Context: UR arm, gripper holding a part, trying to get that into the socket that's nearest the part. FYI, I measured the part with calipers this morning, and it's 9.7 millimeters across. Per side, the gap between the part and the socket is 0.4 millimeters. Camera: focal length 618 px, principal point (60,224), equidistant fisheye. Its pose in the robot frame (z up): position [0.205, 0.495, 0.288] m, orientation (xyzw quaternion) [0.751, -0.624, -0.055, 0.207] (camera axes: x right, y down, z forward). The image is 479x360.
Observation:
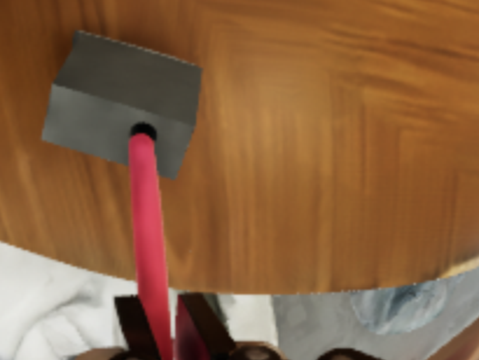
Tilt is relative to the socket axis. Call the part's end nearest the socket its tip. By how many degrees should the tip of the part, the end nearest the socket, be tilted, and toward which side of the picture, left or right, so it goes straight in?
13.9° to the right

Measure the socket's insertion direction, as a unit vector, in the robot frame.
[0.36, -0.33, -0.87]

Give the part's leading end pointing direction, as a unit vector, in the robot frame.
[0.51, -0.07, -0.86]

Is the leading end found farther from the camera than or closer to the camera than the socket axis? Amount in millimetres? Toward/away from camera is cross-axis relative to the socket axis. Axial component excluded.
Closer, 3.1 mm

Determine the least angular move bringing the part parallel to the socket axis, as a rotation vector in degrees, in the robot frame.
[-13, 7, -8]

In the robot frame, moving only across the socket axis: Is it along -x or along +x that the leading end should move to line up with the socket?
-x

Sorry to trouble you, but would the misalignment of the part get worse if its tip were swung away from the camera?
No

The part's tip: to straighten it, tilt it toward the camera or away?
Away, by 9.8°.

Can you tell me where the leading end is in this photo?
(140,139)

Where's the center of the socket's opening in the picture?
(143,134)

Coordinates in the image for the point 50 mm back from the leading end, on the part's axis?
(149,252)

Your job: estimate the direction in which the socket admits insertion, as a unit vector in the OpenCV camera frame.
[0.24, -0.62, 0.75]

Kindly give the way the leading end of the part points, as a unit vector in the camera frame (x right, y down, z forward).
[0.03, -0.78, 0.63]

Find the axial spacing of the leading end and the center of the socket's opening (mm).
9.1 mm

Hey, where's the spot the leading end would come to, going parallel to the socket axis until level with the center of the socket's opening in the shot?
(143,127)

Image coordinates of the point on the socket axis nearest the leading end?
(140,147)

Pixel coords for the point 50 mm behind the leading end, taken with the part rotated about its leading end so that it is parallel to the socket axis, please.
(116,226)
